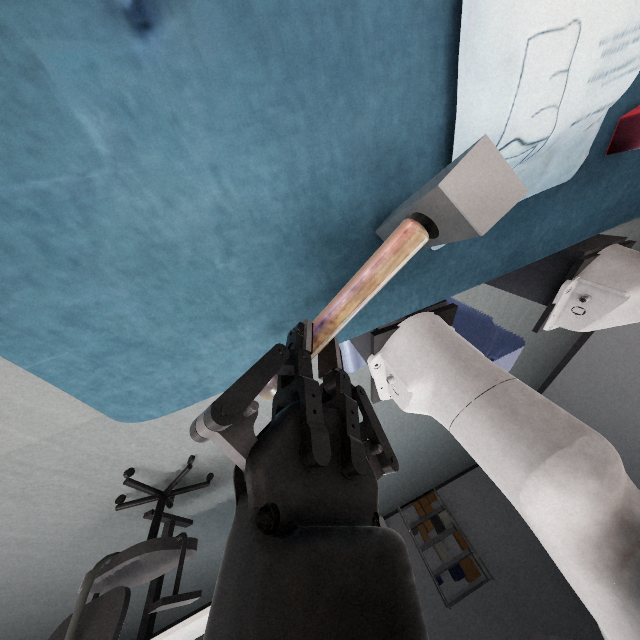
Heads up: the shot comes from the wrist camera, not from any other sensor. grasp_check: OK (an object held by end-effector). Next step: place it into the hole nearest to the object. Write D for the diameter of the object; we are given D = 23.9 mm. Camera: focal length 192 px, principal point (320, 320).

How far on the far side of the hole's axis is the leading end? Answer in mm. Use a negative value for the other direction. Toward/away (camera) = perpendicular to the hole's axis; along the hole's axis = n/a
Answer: -1

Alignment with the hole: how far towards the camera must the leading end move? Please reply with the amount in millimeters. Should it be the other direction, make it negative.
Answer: -1

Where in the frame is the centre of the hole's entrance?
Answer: (424, 226)

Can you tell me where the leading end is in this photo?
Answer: (417, 228)

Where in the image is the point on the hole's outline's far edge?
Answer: (418, 232)

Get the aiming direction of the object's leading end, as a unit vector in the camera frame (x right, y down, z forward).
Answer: [0.65, -0.71, -0.28]

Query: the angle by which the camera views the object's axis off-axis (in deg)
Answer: 71.5

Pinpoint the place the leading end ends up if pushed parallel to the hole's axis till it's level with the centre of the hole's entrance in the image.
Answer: (422, 223)

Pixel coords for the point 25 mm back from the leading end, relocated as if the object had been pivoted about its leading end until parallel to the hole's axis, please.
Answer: (392, 254)
